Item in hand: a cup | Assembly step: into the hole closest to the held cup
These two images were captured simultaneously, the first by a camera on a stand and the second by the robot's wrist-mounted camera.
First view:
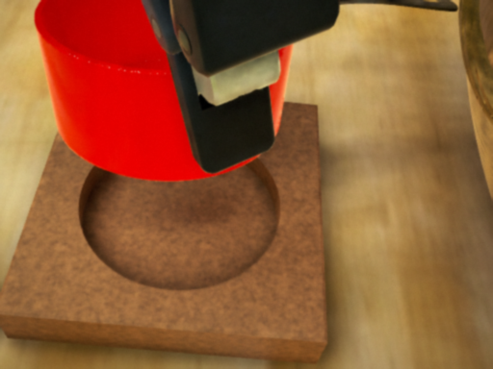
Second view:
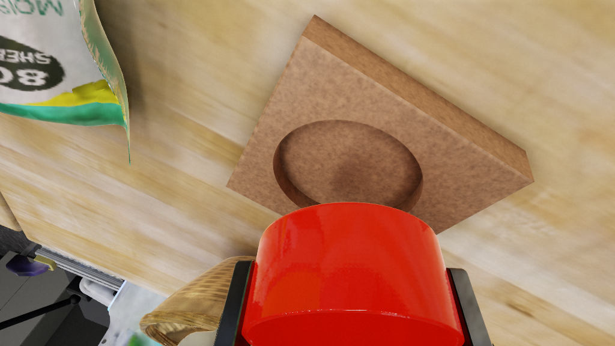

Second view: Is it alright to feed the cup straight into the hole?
No. Tilt the cup's tail end 12 degrees left and 3 degrees closer to the camera, pivoting on its leading end. Shift the cup 8 mm left and 2 mm farther from the camera. Then push it straight in.
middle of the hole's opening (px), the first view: [181, 200]
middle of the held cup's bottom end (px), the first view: [170, 115]
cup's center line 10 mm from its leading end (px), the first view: [170, 88]
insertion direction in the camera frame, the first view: [-0.10, 0.61, 0.79]
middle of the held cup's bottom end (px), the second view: [346, 249]
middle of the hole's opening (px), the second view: [343, 181]
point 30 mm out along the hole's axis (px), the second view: [331, 231]
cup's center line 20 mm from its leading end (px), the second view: [347, 298]
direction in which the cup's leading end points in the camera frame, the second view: [0.05, -0.77, 0.64]
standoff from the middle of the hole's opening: 38 mm
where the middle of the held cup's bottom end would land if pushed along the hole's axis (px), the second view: [359, 182]
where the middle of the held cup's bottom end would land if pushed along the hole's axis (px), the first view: [171, 185]
